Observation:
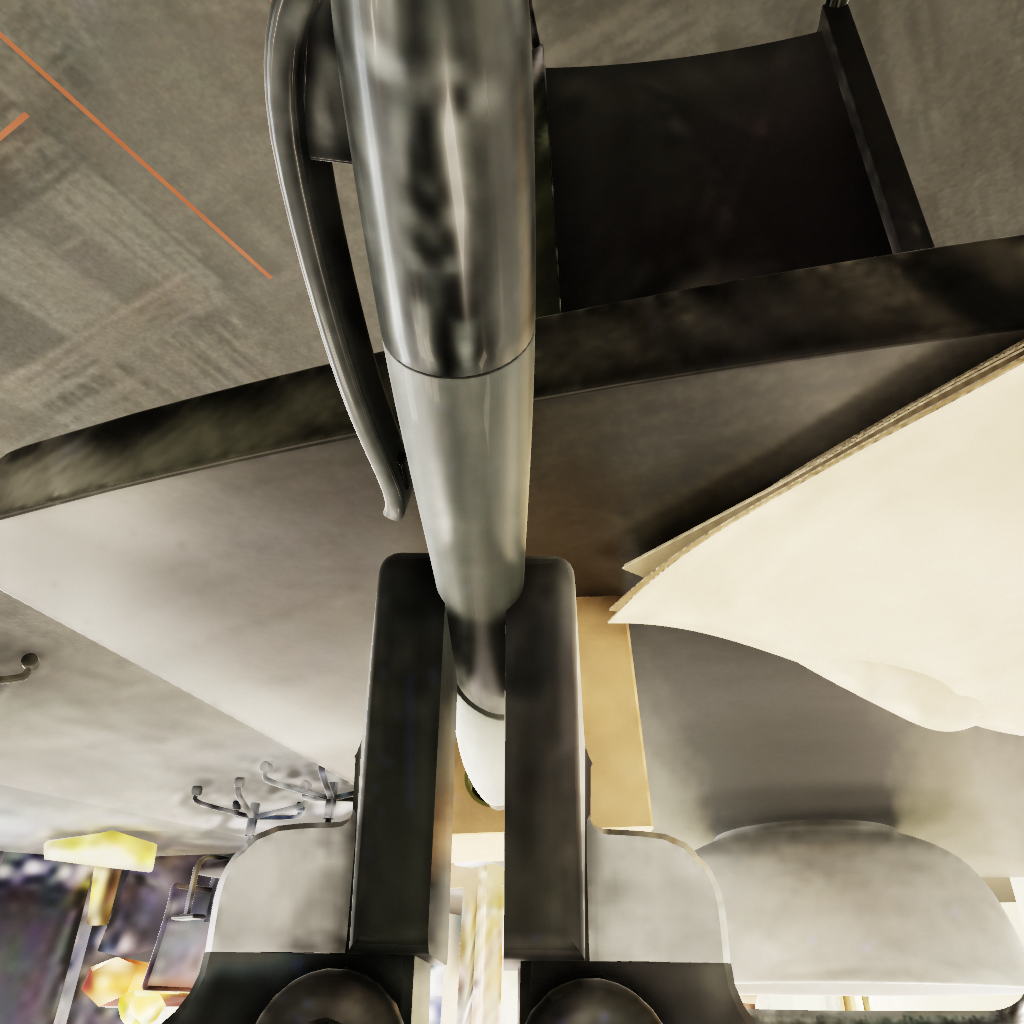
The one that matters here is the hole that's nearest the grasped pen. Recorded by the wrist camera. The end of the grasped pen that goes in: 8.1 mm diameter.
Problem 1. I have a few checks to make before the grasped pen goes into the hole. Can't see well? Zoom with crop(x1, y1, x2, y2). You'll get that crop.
crop(430, 690, 640, 900)
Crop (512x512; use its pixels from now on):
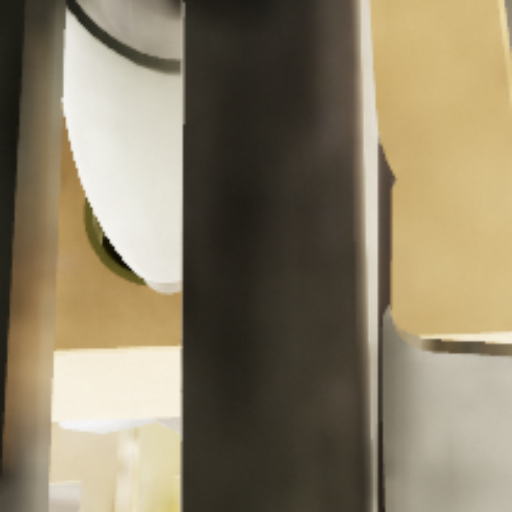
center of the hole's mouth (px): (156, 210)
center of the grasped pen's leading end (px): (168, 267)
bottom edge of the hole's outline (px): (155, 276)
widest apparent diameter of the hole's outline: 130 px
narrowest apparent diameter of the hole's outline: 126 px
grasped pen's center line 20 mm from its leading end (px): (161, 181)
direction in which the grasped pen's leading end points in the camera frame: [0.01, 0.58, 0.82]
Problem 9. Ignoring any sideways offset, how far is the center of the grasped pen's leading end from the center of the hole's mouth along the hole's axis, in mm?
Unclear when looking along the axis: about 1 to 18 mm. A side view would help.
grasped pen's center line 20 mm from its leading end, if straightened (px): (162, 197)
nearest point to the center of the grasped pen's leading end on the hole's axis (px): (154, 191)
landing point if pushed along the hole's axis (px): (169, 284)
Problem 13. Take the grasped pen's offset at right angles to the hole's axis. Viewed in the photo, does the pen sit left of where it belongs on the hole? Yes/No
No
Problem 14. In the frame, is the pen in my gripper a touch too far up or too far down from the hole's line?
down
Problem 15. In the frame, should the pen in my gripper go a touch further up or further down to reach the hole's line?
up
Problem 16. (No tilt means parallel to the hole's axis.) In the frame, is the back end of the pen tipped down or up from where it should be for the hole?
up
